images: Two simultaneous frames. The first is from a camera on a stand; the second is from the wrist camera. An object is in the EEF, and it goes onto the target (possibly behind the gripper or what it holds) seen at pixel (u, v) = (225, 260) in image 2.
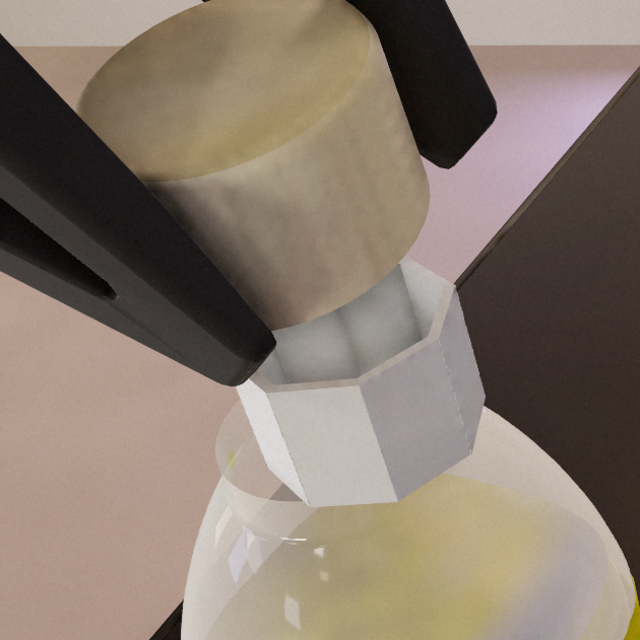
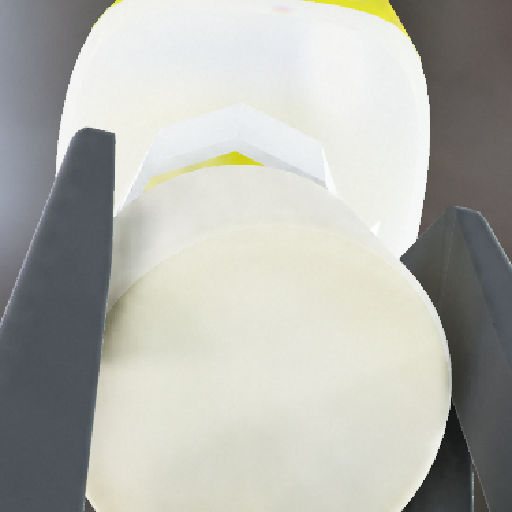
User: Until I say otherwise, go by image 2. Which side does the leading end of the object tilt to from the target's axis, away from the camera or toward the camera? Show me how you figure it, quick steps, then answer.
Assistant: Leading end at (231, 327)
20 mm back along its center line: (265, 410)
If it were straight, that would be at (221, 423)
The difference has a component of 16.3 px toward the camera
At about 10.51 px/mm, that's 16.3 / 10.51 = 1.6 mm
Its tail end leans asin(1.6 / 20) = 5° that way, so its leading end points away from the camera
Final answer: away
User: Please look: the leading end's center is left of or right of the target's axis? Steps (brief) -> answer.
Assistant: Leading end at (231, 327), target at (225, 260)
Gap along the axis ≈ 14.1 mm
Pushed straight on, it lands at (236, 276)
Its miss has a component of 12.6 px right
Scale that way ≈ 8.83 px/mm
Offset = 12.6 / 8.83 = 1.4 mm
Final answer: right
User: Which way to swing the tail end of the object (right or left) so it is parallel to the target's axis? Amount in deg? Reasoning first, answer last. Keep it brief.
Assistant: Leading end at (231, 327)
20 mm back along its center line: (265, 410)
If it were straight, that would be at (221, 423)
The difference has a component of 41.5 px right
At about 11.75 px/mm, that's 41.5 / 11.75 = 3.5 mm
Its tail end leans asin(3.5 / 20) = 10° that way, so its leading end points left
Final answer: left, 10 degrees
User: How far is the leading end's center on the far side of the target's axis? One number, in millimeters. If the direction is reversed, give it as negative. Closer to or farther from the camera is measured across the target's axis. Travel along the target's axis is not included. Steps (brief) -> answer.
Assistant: Image 2: leading end at (231, 327), target at (225, 260)
Image 1: leading end at (287, 224), target at (341, 320)
Let g be the gap along the axis, d the offset away from image 2's camera, and s the offset to the right in image 2
s ≈ 1.4 mm
In image 2 it looks 6.7 mm out along the axis: 0.35 g + 0.93 d - 0.01 s = 6.7
In image 1 it looks 12.3 mm out along the axis: 0.86 g + 0.39 d - 0.34 s = 12.3
Solving: g = 14.0 mm, d = 2.0 mm
Final answer: 2.0
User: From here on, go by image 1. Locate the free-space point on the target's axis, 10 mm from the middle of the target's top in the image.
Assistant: (317, 249)
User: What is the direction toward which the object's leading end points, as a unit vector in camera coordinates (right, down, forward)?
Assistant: [0.22, 0.68, 0.70]
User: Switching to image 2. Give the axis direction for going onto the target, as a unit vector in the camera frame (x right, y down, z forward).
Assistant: [0.05, -0.33, 0.94]
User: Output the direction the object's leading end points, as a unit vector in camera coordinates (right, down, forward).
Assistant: [-0.13, -0.27, 0.95]
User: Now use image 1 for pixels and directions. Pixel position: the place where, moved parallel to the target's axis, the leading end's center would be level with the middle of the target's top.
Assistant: (322, 324)
